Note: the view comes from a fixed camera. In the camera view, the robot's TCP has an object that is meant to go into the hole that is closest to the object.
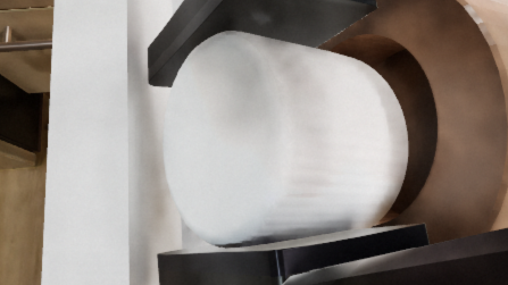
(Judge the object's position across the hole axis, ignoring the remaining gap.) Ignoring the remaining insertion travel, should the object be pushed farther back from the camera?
No.
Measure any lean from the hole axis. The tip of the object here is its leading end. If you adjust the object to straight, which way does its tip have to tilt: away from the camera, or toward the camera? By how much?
Toward the camera, 8 degrees
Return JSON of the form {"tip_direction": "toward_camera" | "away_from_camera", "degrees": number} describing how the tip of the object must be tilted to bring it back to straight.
{"tip_direction": "toward_camera", "degrees": 8}
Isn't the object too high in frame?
No
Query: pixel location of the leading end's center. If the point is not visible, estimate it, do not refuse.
[325, 144]
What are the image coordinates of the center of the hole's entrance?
[353, 128]
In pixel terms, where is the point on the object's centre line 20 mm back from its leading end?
[229, 143]
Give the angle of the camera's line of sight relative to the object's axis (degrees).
43°
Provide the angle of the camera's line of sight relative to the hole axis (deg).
48°
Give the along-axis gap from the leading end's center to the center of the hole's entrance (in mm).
3.5 mm
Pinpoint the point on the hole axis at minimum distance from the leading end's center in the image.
[337, 128]
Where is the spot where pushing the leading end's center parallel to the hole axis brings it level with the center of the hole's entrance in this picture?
[341, 145]
